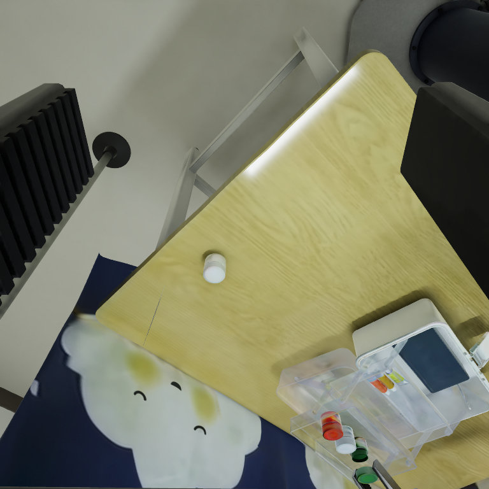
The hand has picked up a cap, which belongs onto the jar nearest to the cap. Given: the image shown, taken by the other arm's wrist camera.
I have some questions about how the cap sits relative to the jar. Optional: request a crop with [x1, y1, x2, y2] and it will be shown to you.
[310, 389, 410, 489]
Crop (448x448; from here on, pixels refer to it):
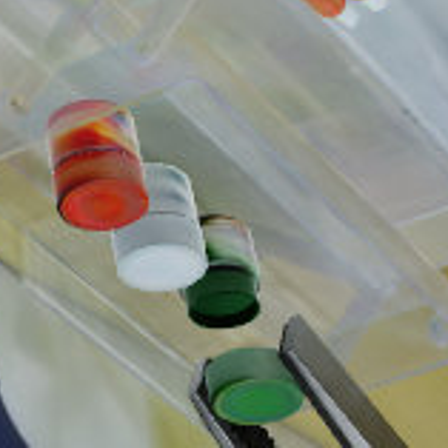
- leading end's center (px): (250,370)
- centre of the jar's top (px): (224,310)
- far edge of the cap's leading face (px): (255,393)
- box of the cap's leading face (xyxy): [204, 345, 297, 393]
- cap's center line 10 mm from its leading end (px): (256,397)
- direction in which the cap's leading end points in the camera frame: [0.02, -0.56, 0.83]
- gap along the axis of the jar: 29.4 mm
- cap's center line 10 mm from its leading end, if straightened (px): (257,398)
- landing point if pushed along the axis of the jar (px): (232,291)
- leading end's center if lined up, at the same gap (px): (241,389)

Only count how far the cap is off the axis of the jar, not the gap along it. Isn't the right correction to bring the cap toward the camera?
No

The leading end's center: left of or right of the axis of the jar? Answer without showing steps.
right

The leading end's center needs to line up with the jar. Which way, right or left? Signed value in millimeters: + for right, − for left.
-4.8
